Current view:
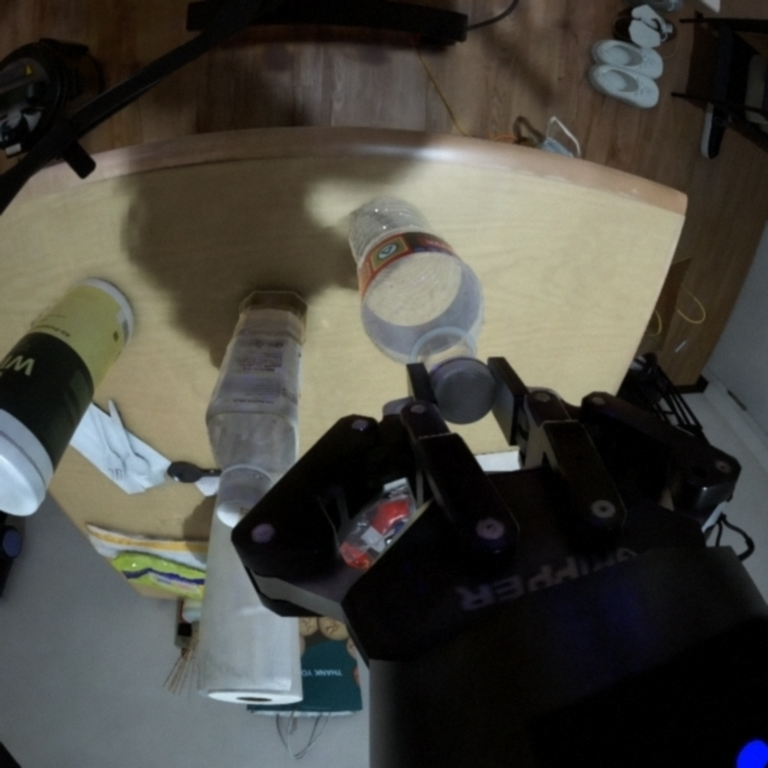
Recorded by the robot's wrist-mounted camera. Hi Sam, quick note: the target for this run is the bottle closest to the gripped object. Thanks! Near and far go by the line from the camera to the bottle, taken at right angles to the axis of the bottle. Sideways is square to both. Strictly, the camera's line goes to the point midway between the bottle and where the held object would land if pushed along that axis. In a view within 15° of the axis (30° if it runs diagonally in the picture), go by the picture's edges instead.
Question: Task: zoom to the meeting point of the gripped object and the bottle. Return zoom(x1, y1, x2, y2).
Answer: zoom(380, 310, 490, 420)
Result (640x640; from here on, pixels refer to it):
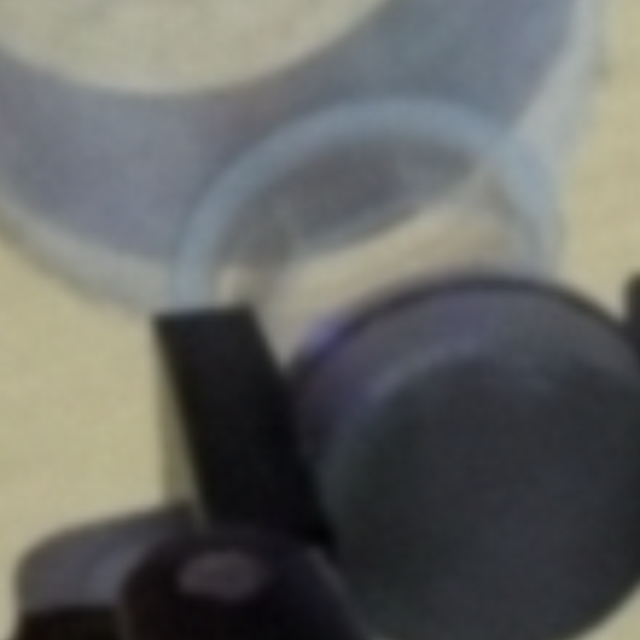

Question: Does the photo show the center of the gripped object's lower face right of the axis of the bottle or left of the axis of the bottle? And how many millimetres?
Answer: right, 0.1 mm
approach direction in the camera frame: [-0.13, -0.62, 0.77]
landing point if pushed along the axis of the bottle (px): (410, 334)
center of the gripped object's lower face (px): (459, 447)
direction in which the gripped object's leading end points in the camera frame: [-0.02, -0.41, 0.91]
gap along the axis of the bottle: 13.6 mm
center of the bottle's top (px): (407, 328)

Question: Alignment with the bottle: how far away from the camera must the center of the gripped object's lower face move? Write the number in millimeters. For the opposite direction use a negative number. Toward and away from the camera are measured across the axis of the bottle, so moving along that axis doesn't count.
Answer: -0.6
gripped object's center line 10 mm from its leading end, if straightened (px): (498, 539)

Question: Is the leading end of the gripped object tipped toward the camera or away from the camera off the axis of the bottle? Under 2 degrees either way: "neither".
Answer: away

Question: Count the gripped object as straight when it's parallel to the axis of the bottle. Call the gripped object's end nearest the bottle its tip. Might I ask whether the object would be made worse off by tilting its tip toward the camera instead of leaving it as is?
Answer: No
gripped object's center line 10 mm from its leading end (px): (487, 509)
